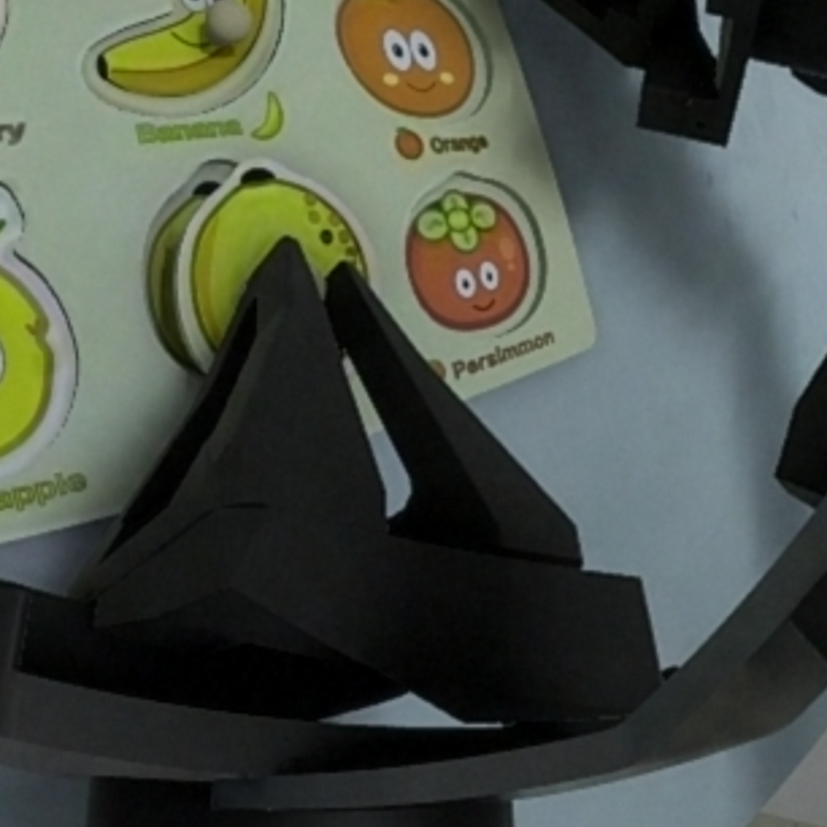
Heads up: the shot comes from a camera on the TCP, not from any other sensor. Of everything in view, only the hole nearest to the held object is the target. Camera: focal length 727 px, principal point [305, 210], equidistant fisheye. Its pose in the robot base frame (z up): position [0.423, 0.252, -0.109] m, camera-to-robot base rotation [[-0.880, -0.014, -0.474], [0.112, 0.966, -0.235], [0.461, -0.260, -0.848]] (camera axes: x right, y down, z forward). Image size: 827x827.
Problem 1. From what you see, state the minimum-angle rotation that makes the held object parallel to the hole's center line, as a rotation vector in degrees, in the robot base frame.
[4, -2, 0]

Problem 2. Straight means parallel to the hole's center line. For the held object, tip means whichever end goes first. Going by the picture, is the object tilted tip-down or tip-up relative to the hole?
tip-up

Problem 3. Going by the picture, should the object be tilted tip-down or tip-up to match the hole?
tip-down

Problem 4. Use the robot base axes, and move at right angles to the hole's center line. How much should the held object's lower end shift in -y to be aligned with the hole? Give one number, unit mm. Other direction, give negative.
4

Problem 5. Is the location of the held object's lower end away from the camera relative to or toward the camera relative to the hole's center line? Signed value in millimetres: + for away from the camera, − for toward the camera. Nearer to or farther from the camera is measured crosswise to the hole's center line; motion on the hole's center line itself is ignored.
3

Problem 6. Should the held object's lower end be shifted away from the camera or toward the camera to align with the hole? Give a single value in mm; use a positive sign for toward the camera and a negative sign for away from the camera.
3

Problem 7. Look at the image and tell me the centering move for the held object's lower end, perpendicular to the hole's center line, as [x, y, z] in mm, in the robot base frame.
[3.9, -3.6, 0.0]

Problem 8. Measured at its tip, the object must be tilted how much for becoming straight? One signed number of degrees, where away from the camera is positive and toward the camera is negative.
-3°

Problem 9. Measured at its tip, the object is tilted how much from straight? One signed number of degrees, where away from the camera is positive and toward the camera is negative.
+3°

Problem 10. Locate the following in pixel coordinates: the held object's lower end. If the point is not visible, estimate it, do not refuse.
[278, 290]

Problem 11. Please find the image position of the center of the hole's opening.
[245, 281]

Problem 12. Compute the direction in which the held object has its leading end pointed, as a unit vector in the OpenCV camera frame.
[-0.44, 0.20, 0.88]

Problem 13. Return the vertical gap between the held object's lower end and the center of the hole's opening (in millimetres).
9 mm

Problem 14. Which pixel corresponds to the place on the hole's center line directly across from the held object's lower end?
[260, 274]

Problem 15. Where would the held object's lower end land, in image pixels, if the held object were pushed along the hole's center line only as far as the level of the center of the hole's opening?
[262, 296]
